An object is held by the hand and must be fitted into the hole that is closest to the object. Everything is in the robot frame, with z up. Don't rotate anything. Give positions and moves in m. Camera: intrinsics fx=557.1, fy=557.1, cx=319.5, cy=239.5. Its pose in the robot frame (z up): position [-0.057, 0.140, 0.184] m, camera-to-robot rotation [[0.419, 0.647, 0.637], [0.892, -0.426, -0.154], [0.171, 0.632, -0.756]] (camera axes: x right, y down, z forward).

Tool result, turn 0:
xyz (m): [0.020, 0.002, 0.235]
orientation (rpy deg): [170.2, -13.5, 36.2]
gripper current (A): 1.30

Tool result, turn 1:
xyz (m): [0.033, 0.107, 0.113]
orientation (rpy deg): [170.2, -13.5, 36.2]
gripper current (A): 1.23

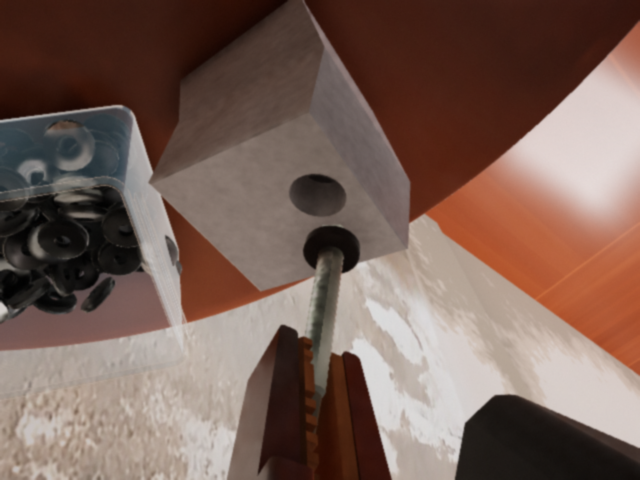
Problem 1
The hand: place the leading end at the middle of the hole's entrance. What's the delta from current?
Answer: [-0.005, 0.000, -0.012]
